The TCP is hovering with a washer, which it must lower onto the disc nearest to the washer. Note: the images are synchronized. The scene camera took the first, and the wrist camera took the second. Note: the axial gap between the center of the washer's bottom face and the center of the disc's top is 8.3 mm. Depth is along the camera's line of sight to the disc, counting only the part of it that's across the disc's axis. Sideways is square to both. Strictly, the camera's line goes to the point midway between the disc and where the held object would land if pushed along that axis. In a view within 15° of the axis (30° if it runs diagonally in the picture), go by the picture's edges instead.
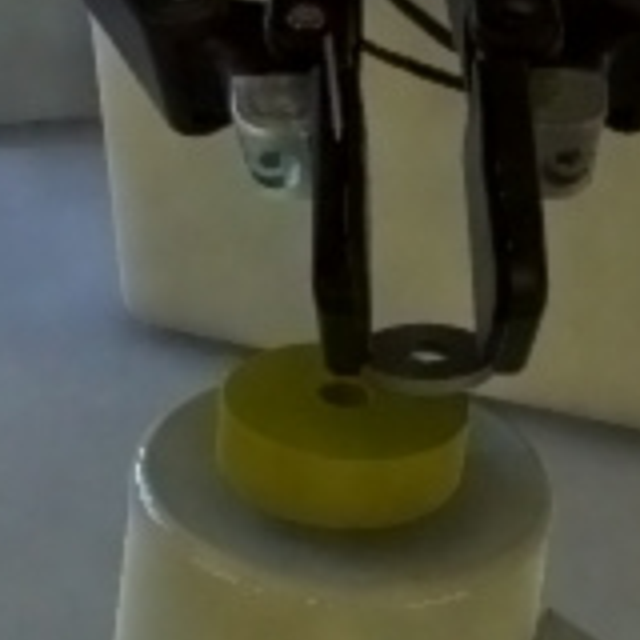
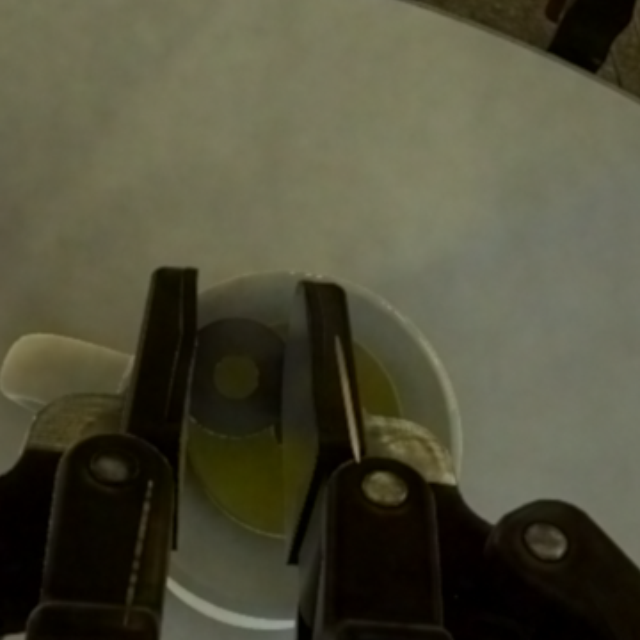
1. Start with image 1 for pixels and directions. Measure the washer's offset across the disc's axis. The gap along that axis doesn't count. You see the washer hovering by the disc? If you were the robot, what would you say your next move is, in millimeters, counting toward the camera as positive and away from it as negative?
-5.4 mm
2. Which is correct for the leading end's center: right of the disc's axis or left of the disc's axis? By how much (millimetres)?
10.7 mm right
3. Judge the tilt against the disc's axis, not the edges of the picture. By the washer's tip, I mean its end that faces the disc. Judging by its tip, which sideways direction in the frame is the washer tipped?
Right
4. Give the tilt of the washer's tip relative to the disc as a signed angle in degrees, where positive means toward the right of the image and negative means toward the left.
+4.8°
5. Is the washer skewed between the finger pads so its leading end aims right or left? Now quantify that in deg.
Unclear from this view: somewhere between 38.0° left and 25.0° right. I'd look again from closer, or from another side.
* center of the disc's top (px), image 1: (345, 393)
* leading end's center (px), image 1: (425, 364)
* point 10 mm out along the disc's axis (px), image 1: (351, 329)
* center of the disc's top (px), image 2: (295, 427)
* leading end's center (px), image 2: (235, 378)
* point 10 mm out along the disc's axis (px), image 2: (299, 418)
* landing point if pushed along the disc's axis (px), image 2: (235, 388)
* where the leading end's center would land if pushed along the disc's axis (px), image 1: (419, 419)
